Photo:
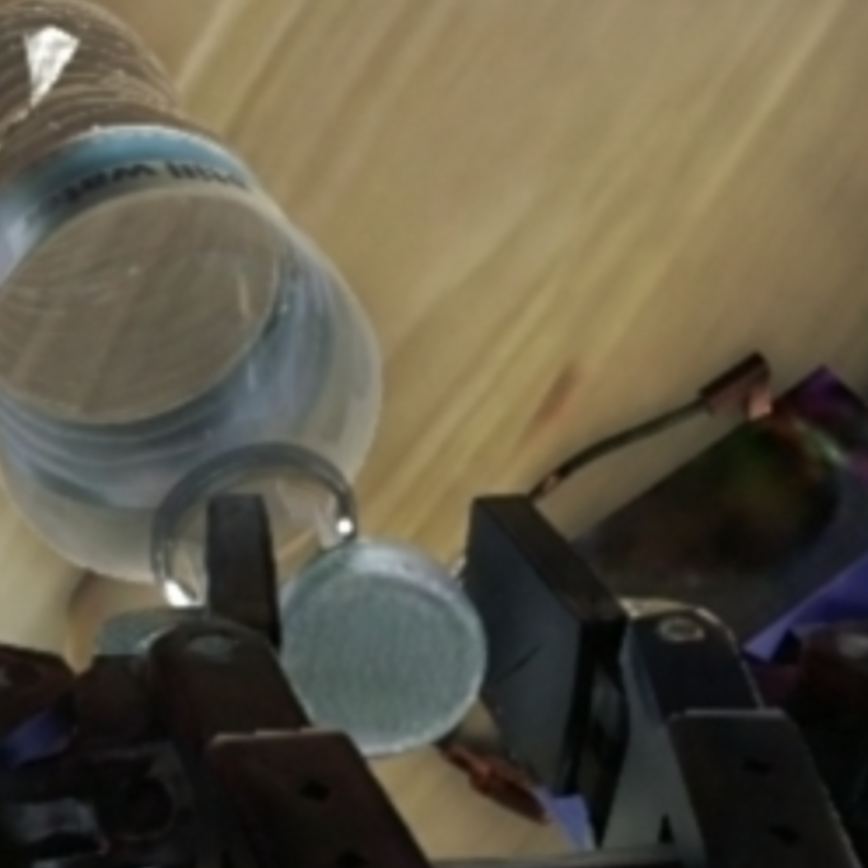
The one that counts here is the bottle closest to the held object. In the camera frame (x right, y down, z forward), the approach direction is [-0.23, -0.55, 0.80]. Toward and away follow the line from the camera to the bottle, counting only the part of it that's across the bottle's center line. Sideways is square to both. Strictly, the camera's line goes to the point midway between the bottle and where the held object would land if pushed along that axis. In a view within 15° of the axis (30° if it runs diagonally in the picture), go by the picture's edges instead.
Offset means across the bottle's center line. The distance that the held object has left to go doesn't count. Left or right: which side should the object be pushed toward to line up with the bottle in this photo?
left

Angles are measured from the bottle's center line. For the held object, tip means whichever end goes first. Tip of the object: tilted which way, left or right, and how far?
3.4° to the right

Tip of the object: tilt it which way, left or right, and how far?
3.4° to the left

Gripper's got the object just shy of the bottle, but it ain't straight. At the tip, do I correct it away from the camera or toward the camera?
Toward

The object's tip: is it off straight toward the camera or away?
Away, by 17.8°.

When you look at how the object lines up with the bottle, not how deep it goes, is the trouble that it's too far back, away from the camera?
Yes

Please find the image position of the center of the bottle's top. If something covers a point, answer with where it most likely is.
(276, 581)

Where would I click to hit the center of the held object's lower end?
(369, 632)

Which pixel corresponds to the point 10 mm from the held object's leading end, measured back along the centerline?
(384, 670)

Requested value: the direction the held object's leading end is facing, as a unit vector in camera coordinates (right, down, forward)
[-0.05, -0.34, 0.94]

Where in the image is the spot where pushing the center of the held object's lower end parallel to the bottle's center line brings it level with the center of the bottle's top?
(337, 574)

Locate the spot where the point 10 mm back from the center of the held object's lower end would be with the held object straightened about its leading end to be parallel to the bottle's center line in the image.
(397, 686)
